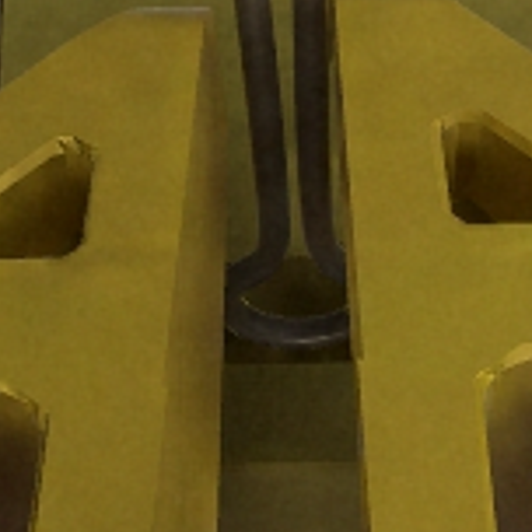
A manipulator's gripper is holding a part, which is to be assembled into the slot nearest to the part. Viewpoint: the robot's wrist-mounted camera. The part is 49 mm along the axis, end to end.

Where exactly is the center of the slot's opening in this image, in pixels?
x=333, y=307
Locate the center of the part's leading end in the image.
x=303, y=341
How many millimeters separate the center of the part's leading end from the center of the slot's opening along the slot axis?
2.8 mm
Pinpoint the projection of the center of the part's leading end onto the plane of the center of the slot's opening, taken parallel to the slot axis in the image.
x=304, y=363
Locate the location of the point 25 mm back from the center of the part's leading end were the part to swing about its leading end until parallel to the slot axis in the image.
x=289, y=107
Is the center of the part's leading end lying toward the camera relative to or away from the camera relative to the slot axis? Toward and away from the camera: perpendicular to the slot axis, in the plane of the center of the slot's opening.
Toward
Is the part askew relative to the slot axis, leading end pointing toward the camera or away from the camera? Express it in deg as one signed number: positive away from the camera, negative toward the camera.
-8
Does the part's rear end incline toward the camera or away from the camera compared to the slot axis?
Away
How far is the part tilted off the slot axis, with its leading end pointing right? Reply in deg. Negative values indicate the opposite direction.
0
